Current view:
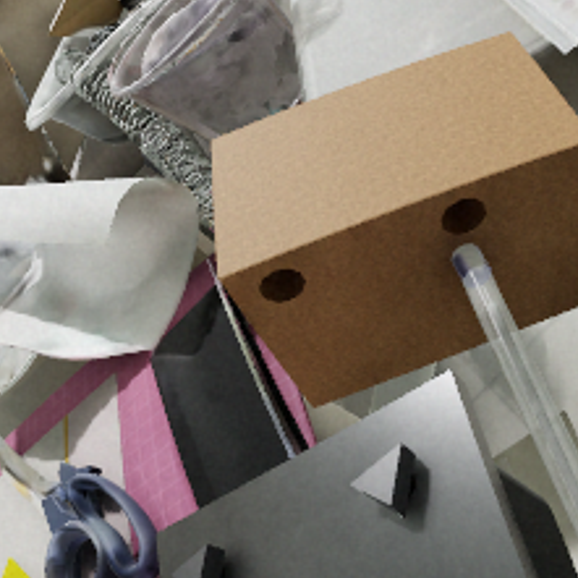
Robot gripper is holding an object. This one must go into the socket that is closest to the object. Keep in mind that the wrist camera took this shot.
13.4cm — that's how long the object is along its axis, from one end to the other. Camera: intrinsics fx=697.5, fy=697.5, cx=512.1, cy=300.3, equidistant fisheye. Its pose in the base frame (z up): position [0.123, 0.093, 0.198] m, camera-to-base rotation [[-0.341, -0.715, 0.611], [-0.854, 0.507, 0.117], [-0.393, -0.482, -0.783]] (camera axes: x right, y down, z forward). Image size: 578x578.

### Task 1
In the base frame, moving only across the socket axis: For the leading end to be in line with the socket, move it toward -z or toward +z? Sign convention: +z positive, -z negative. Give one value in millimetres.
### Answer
8.6
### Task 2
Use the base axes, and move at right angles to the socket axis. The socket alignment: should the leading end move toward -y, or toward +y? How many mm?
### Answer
-y, 5.4 mm
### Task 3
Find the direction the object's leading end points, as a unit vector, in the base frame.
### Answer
[1.00, 0.01, 0.00]
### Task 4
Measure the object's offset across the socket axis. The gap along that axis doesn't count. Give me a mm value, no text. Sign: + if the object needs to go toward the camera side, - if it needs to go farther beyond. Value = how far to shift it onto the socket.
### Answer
9.4
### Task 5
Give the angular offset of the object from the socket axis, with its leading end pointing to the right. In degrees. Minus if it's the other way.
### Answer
-1
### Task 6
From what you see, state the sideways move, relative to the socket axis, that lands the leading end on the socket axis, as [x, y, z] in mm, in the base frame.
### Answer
[0.0, -5.4, 8.6]
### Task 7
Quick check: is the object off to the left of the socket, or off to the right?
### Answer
It's off to the left.
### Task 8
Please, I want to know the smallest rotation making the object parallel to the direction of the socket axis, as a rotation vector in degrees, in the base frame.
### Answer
[0, 0, -1]
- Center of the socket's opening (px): (463, 216)
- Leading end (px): (464, 254)
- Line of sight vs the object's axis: 47°
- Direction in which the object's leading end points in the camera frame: [-0.35, -0.71, 0.61]
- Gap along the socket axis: 3.7 mm
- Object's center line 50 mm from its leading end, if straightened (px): (532, 407)
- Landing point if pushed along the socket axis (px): (460, 245)
